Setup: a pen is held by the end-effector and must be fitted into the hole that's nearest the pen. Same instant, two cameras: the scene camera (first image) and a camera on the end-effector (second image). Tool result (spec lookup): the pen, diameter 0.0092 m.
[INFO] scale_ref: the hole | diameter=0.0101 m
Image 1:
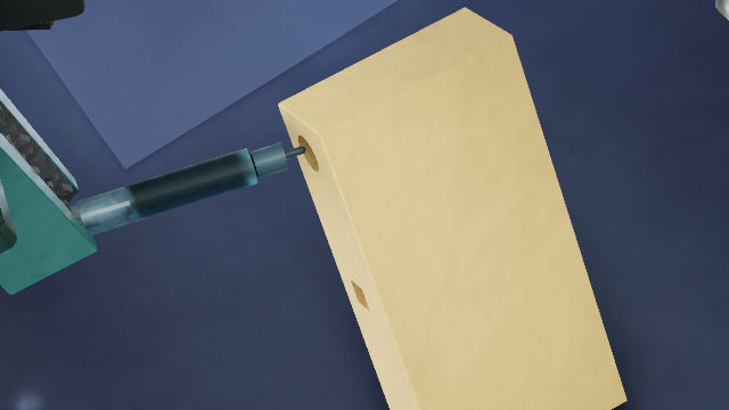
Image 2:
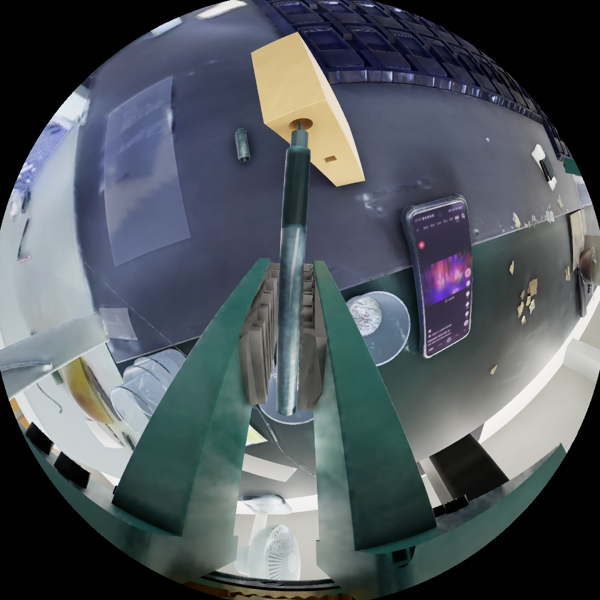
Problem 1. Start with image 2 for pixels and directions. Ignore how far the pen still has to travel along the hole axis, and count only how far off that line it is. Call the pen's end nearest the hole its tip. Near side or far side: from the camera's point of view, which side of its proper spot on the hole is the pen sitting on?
Near side
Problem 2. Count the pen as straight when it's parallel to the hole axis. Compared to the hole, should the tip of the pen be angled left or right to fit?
Left.
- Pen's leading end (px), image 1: (305, 148)
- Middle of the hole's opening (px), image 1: (308, 153)
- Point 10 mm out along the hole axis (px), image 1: (273, 171)
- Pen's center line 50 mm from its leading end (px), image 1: (111, 209)
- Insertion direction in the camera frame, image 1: [0.85, -0.45, 0.26]
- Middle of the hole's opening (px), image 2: (300, 125)
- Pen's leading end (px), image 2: (300, 123)
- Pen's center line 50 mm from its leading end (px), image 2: (293, 241)
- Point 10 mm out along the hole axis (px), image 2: (305, 143)
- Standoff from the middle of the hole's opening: 0.4 mm
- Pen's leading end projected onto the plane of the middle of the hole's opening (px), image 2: (300, 122)
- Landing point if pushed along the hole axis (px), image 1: (307, 148)
